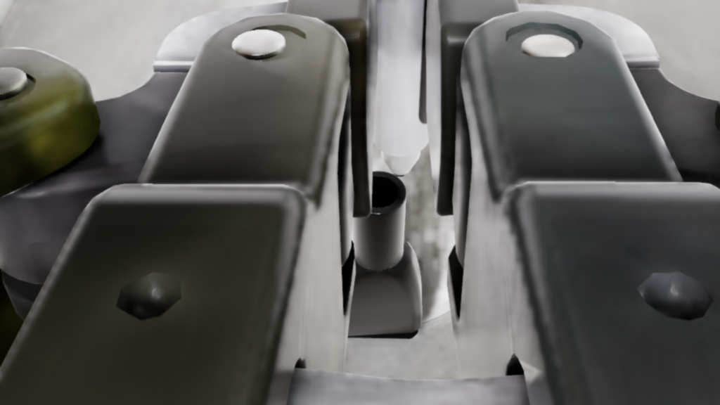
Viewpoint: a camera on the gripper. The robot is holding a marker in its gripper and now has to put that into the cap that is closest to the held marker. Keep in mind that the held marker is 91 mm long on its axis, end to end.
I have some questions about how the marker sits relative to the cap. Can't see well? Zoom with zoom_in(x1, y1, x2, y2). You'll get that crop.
zoom_in(250, 40, 490, 280)
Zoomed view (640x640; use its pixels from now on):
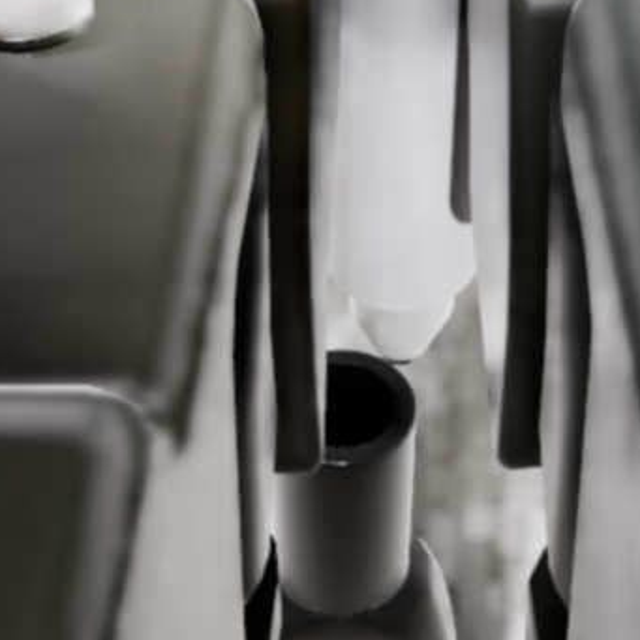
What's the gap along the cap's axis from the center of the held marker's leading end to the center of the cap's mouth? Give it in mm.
1.0 mm
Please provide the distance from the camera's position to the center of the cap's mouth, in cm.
15.2 cm
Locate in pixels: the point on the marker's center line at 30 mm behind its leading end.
[404, 111]
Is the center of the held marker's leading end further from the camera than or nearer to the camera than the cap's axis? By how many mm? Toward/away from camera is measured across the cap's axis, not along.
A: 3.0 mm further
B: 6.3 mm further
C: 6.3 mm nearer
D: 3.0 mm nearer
A
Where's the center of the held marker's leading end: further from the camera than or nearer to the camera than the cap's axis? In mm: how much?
Further, 3.0 mm
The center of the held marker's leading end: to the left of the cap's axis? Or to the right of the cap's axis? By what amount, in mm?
Right, 3.9 mm
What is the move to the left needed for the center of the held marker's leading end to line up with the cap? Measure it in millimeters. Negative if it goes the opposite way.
3.9
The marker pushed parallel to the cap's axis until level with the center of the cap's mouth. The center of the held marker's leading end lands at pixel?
[400, 372]
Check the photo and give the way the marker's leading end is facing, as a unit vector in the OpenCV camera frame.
[0.03, 0.44, 0.90]
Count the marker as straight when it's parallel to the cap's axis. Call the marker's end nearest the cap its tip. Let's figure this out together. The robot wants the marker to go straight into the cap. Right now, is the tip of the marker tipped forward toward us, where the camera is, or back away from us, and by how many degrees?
Back away from us, 12 degrees.
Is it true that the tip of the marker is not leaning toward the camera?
Yes
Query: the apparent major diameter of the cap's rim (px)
110 px
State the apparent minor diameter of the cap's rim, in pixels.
85 px
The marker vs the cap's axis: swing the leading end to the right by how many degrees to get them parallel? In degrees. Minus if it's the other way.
-1
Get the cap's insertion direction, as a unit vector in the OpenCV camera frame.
[0.01, 0.62, 0.78]
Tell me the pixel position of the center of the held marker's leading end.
[400, 362]
